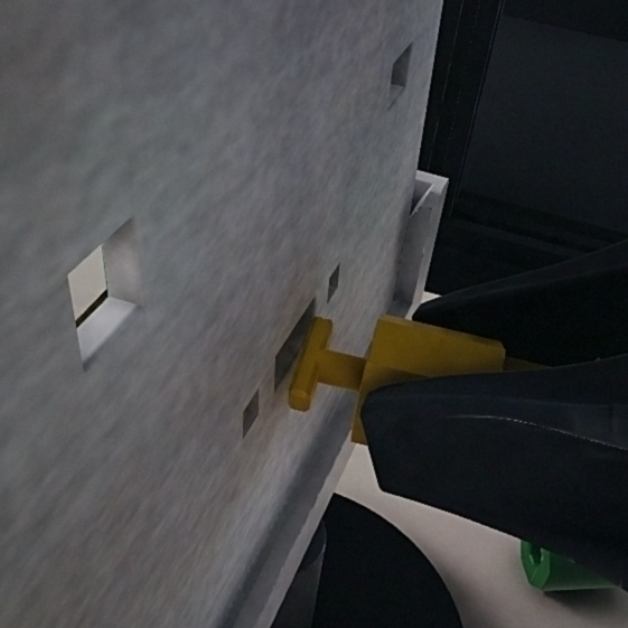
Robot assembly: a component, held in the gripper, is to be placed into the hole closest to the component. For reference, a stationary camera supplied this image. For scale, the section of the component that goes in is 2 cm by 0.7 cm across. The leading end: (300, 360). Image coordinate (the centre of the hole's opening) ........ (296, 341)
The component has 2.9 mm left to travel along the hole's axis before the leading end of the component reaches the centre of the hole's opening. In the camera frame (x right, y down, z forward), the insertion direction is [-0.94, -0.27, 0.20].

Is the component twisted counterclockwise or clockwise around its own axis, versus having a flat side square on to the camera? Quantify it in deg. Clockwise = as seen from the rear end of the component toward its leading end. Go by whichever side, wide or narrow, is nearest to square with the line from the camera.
Clockwise, 33.6°
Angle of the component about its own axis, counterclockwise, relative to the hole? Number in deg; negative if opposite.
14.3
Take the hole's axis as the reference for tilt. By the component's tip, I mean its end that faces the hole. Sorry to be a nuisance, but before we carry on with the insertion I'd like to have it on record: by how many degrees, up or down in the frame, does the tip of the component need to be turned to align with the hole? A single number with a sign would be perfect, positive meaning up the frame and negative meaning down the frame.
+2.6°
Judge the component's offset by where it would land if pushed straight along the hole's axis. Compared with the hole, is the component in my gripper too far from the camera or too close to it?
It's too close to the camera.
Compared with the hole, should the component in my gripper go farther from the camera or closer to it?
It should go farther from the camera.
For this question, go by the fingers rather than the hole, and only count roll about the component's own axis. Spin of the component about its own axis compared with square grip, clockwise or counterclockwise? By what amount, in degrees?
Counterclockwise, 16.0°
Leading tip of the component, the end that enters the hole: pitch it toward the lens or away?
Away
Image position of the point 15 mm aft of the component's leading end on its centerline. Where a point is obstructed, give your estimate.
(372, 377)
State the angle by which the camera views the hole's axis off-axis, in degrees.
75.1°
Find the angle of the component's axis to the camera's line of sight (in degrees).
82.8°
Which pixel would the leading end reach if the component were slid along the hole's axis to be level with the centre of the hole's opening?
(287, 356)
